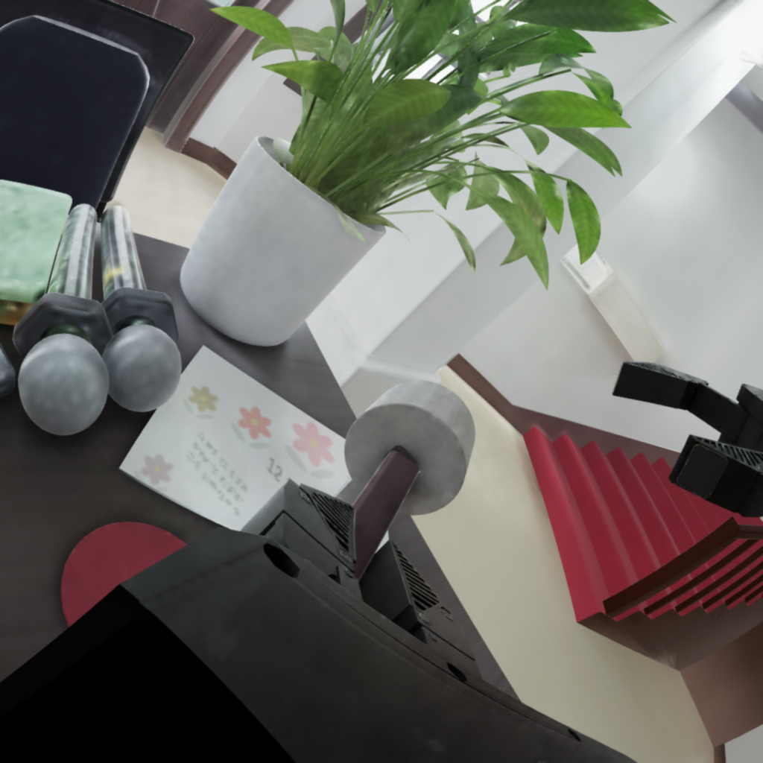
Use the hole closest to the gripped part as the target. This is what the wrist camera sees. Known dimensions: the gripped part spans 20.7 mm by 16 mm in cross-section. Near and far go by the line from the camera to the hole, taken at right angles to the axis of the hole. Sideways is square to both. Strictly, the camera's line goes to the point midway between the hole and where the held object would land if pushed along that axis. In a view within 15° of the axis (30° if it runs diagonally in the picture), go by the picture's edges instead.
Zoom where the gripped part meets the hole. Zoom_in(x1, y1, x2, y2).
zoom_in(330, 400, 480, 550)
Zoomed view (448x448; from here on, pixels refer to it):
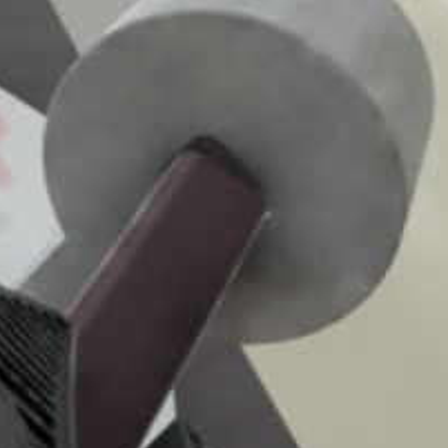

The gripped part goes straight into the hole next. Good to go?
No. Swing the gripped part's tail end 5.0° towards the camera, pivoting on its leading end. Roll it 11.2° clockwise, as seen from its tail end. Shift the gripped part 0.8 mm away from the camera. Then push it straight in.

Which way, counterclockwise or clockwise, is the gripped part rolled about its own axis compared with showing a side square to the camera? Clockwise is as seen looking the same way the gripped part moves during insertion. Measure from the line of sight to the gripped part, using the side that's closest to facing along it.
clockwise
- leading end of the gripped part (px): (210, 200)
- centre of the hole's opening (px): (216, 189)
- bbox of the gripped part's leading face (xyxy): [155, 151, 267, 247]
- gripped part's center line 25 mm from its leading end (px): (165, 273)
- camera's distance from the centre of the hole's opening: 23.3 cm
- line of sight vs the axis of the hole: 32.5°
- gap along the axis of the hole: 5.6 mm
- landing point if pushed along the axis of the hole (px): (218, 187)
